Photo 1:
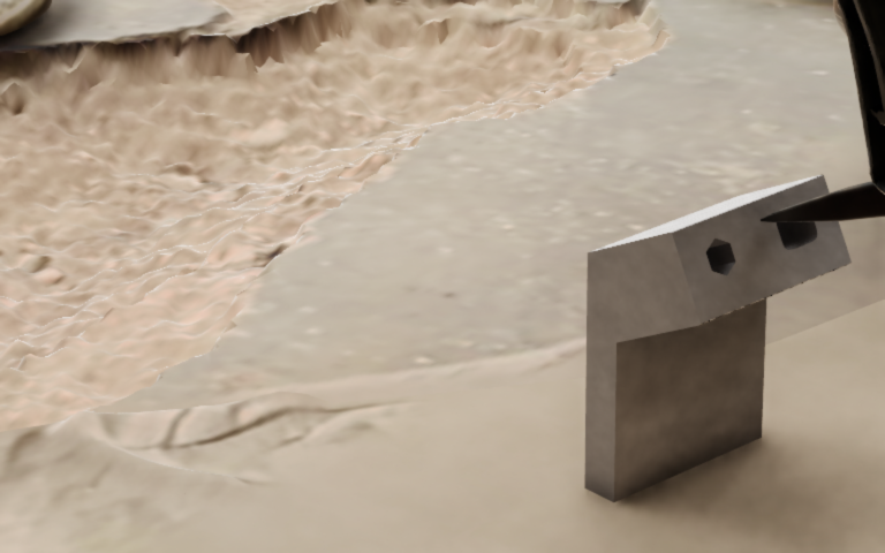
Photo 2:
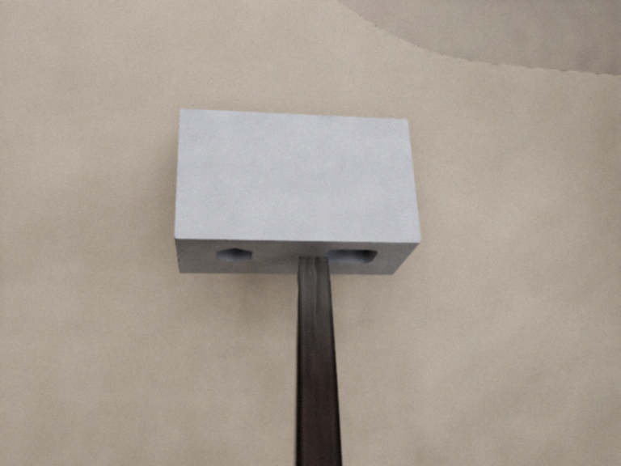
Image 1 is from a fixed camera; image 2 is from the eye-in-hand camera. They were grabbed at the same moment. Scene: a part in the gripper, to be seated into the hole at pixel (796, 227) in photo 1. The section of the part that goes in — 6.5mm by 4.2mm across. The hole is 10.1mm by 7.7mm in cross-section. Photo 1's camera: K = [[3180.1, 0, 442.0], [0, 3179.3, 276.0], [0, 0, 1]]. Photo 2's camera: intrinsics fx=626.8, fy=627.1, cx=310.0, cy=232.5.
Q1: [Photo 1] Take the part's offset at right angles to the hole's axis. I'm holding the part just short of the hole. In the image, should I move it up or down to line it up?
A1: down
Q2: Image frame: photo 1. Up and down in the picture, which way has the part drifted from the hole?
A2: Up
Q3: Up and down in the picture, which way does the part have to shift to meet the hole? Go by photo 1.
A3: Down
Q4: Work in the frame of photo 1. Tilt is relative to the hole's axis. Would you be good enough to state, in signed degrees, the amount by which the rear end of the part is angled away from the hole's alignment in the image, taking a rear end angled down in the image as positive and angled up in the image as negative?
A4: +3°
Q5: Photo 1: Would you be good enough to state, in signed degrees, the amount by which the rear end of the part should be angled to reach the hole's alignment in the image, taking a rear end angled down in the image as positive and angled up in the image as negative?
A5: -3°
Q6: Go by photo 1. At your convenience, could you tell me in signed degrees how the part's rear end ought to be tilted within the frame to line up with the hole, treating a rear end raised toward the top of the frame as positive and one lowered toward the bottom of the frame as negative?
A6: +3°
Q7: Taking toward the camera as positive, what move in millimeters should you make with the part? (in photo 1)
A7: -8.0 mm
